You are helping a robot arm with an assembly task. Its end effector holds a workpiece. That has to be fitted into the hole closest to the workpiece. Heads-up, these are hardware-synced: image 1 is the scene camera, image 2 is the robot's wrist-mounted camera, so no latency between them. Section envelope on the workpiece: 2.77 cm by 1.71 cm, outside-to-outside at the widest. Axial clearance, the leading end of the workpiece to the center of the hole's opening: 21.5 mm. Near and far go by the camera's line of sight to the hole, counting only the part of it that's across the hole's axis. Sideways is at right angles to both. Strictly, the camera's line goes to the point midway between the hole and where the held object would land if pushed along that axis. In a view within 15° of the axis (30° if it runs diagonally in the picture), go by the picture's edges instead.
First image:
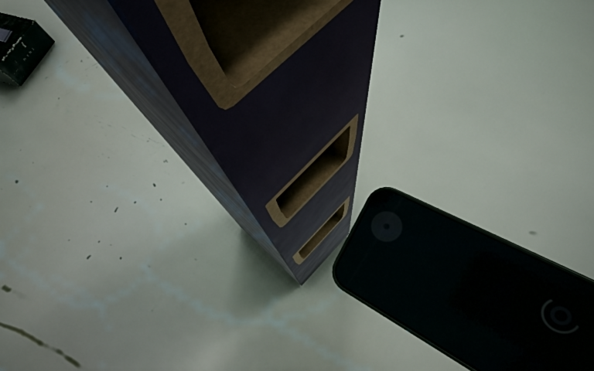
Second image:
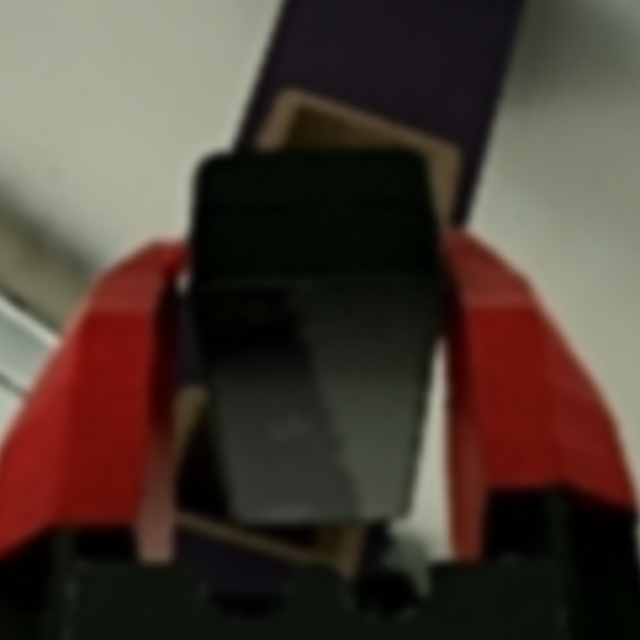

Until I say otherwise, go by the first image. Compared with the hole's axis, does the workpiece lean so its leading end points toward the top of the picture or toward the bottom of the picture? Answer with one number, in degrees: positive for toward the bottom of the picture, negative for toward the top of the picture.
12

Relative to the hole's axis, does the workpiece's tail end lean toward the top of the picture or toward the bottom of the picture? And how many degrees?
up, 12°

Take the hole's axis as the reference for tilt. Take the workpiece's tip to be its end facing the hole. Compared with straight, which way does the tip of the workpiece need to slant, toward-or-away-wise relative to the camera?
Toward the camera

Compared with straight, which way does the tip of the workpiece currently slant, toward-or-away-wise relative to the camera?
Away from the camera

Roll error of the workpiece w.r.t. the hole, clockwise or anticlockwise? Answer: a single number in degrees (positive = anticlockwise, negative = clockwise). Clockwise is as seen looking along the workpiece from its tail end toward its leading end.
17

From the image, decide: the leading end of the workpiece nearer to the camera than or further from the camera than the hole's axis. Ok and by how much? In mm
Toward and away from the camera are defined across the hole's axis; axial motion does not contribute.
nearer, 7.6 mm

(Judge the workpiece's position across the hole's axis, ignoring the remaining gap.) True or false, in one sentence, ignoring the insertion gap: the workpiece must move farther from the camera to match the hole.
True, it must move farther from the camera.
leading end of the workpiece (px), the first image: [357, 232]
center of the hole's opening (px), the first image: [316, 176]
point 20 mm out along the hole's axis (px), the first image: [367, 217]
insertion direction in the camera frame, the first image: [-0.72, -0.61, 0.34]
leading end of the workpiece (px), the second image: [318, 473]
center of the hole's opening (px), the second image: [263, 478]
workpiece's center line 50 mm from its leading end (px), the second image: [317, 351]
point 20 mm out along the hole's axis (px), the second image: [285, 431]
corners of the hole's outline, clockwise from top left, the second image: [193, 397], [365, 454], [336, 560], [158, 503]
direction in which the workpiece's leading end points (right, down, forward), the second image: [-0.01, 0.34, 0.94]
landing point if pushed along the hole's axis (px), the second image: [293, 522]
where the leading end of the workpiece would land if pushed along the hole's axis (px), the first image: [299, 183]
